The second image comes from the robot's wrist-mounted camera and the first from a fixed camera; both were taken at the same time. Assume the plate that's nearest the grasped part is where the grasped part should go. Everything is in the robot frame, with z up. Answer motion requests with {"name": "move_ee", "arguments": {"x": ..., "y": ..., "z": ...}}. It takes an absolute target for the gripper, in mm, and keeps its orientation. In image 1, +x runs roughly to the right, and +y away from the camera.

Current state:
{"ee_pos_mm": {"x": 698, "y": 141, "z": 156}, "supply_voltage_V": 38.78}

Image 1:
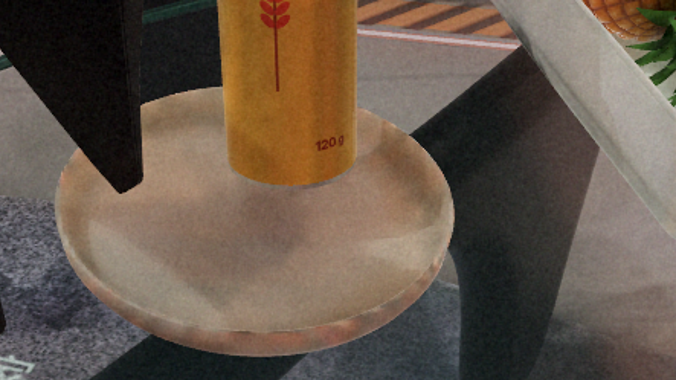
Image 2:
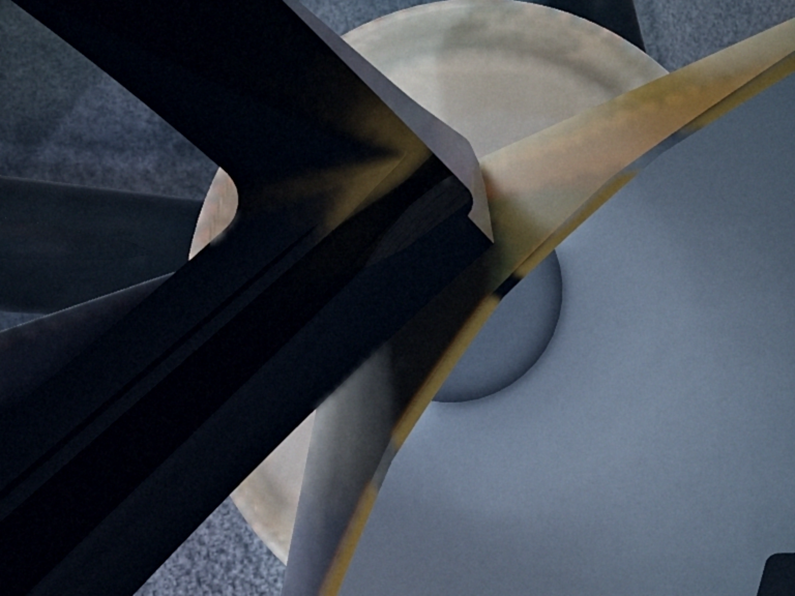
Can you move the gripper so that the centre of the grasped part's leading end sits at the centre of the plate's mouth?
{"name": "move_ee", "arguments": {"x": 681, "y": 127, "z": 142}}
